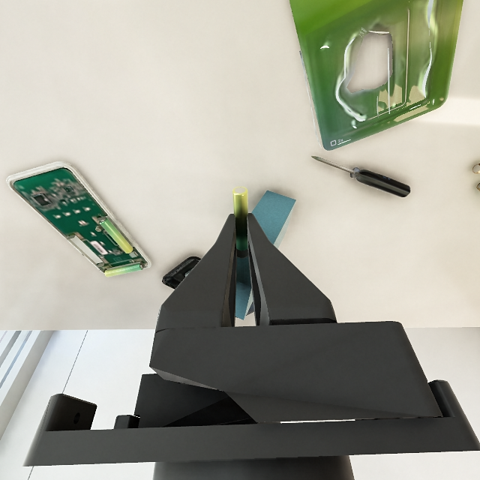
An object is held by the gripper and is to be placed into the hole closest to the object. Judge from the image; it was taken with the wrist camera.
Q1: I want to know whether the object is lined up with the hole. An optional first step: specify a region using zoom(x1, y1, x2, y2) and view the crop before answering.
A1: zoom(190, 190, 290, 290)
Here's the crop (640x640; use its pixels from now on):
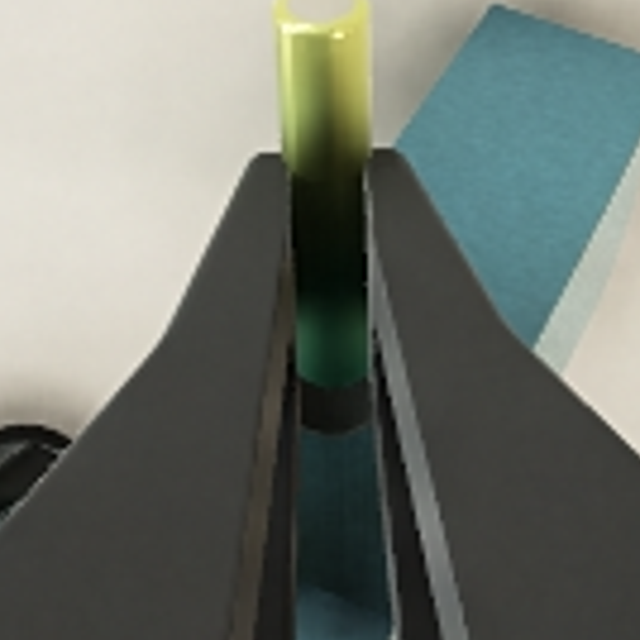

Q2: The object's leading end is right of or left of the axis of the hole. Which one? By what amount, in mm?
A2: right, 0.2 mm

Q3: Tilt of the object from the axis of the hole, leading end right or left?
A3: right

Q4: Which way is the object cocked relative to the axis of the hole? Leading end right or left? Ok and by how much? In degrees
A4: right, 7.9 degrees

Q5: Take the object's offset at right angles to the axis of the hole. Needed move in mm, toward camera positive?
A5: 2.3 mm

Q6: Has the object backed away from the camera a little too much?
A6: Yes
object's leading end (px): (334, 367)
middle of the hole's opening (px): (327, 396)
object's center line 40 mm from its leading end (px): (321, 17)
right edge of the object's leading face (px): (374, 370)
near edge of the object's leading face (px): (329, 396)
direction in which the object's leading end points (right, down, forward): [0.03, 0.72, 0.70]
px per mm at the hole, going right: 10.3
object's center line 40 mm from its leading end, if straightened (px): (390, 23)
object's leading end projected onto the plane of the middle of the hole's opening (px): (332, 379)
